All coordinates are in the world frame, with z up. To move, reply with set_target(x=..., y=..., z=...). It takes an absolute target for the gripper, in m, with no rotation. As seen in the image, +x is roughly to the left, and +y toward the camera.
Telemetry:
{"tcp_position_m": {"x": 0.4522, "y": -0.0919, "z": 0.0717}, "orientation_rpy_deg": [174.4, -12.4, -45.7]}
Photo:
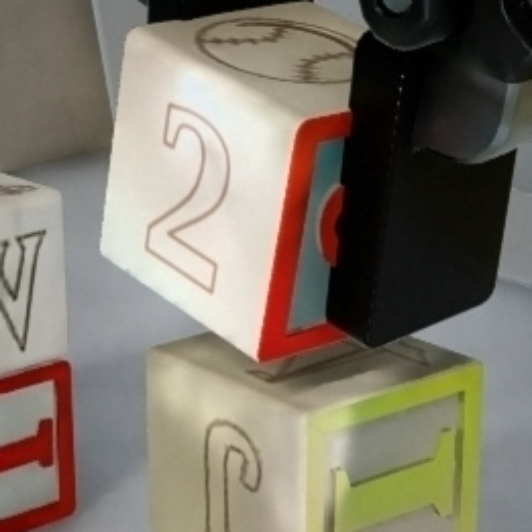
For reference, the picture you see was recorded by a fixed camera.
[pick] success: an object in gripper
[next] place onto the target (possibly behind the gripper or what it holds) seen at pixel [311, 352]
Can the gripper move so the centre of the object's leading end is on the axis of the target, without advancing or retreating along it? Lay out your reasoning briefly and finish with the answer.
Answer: Now at {"x": 0.4522, "y": -0.0919, "z": 0.0717}
Move by {"x": -0.0057, "y": -0.0020, "z": 0.0000}
x: 0.4522 - 0.0057 = 0.4465
y: -0.0919 - 0.0020 = -0.0939
z: 0.0717 + 0.0000 = 0.0717
So: set_target(x=0.4465, y=-0.0939, z=0.0717)
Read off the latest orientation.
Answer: [174.4, -12.4, -45.7]
